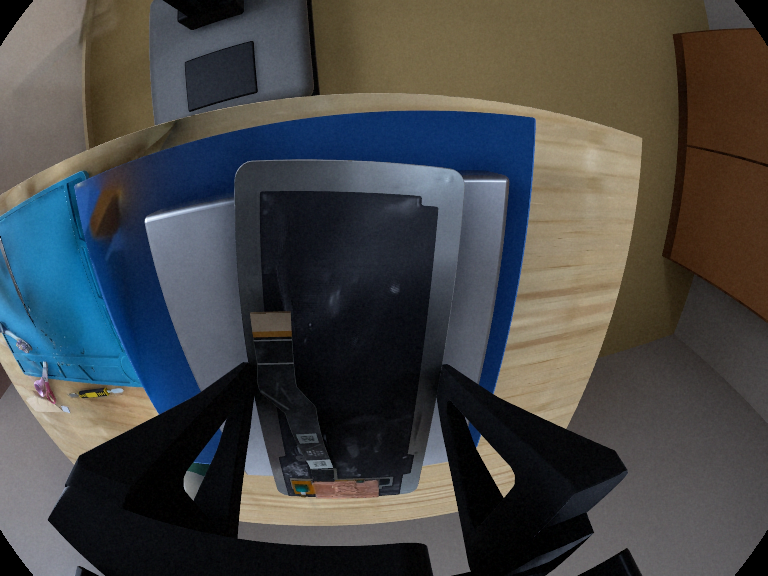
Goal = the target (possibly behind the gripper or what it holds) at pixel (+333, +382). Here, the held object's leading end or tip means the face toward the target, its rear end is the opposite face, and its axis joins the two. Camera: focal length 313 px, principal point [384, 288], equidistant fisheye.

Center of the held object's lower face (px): [346, 380]
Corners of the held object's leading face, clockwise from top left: [236, 161], [465, 170], [415, 490], [279, 493]
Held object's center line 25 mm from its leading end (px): [347, 425]
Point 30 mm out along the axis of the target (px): [331, 429]
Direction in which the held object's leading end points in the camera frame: [-0.12, -0.32, 0.94]
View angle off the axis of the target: 43°
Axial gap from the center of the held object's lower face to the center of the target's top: 24.3 mm
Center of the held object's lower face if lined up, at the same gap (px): [332, 419]
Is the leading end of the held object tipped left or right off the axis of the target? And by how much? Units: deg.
Left, 1°
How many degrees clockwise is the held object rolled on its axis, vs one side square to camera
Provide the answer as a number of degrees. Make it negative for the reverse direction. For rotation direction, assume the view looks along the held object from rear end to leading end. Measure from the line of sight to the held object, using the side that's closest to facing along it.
1
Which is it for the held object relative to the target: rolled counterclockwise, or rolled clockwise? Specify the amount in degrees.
Clockwise, 5°
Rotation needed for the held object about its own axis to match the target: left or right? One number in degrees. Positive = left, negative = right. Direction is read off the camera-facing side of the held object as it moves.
5
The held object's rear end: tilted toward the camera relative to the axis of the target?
Yes
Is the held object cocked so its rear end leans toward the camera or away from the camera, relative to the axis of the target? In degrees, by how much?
Toward, 7°
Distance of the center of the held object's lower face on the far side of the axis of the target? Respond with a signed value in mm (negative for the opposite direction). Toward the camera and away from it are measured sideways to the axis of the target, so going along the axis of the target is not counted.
-23.8
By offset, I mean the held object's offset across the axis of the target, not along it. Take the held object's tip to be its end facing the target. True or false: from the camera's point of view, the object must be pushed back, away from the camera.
True
